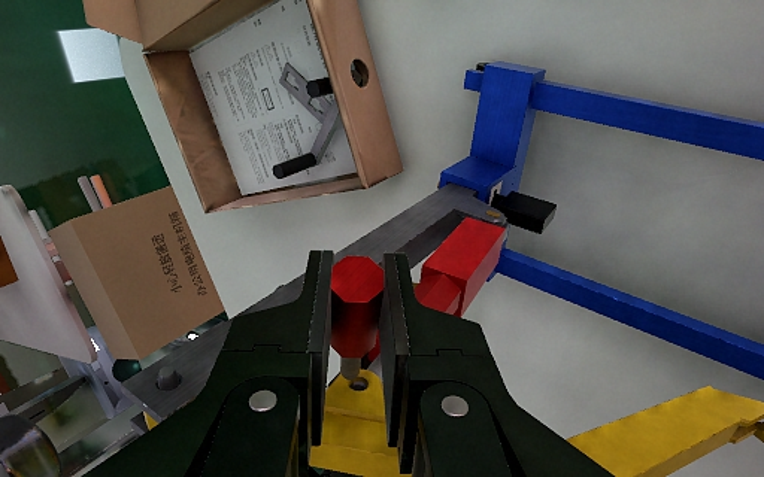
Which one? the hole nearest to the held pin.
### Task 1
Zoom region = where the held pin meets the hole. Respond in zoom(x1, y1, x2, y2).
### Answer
zoom(240, 280, 430, 470)
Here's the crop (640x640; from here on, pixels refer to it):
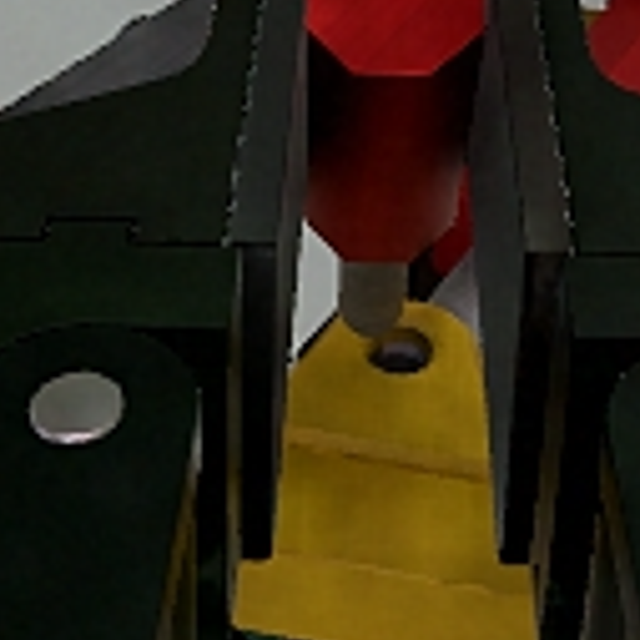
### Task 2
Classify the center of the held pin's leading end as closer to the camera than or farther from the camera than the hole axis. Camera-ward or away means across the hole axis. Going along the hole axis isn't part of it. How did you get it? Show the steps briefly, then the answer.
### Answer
Leading end at (370, 314), hole at (401, 346)
Gap along the axis ≈ 11.3 mm
Pushed straight in, it lands at (364, 402)
Its miss has a component of 58.2 px closer to the camera
Scale that way ≈ 7.82 px/mm
Offset = 58.2 / 7.82 = 7.4 mm
So: Closer
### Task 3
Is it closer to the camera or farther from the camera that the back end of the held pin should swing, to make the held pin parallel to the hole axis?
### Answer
Farther
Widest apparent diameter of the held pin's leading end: 59 px
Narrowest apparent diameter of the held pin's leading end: 56 px
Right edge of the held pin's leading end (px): (399, 316)
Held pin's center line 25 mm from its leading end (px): (378, 197)
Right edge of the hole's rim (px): (434, 348)
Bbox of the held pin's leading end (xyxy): [341, 286, 399, 342]
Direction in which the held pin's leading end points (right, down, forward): [-0.08, 0.59, 0.80]
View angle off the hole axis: 45°
